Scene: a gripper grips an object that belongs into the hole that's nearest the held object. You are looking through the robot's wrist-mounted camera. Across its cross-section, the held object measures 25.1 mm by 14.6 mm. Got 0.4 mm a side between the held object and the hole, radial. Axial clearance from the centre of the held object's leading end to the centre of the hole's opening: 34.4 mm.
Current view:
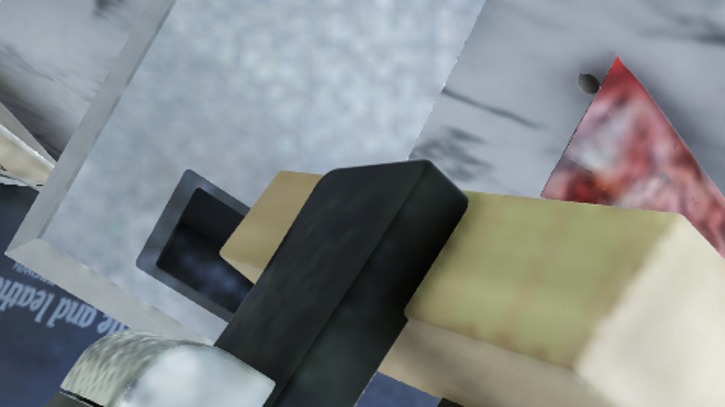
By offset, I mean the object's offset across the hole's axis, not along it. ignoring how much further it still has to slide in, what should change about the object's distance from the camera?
make it farther

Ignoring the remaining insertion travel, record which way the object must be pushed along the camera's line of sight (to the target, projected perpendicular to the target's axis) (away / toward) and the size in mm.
Away, 3.5 mm

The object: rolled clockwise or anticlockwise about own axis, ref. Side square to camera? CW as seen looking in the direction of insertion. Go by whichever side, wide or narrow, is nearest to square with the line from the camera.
clockwise

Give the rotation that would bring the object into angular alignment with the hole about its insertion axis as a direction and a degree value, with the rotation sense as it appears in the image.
anticlockwise 6 deg

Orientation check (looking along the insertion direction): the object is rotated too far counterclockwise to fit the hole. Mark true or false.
False

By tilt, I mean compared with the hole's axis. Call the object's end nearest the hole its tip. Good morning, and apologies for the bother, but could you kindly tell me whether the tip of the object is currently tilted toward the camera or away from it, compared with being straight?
Away

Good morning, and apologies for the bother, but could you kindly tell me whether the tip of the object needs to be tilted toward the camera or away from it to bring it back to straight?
Toward

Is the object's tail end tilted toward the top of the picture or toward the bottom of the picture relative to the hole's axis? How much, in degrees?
11 degrees down

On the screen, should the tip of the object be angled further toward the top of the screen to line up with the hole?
No
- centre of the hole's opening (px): (239, 265)
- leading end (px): (312, 265)
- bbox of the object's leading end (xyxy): [216, 167, 402, 357]
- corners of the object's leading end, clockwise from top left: (279, 167), (402, 276), (343, 357), (216, 253)
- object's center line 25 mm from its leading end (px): (401, 290)
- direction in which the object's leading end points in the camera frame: [-0.35, -0.16, 0.92]
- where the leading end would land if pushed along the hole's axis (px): (223, 281)
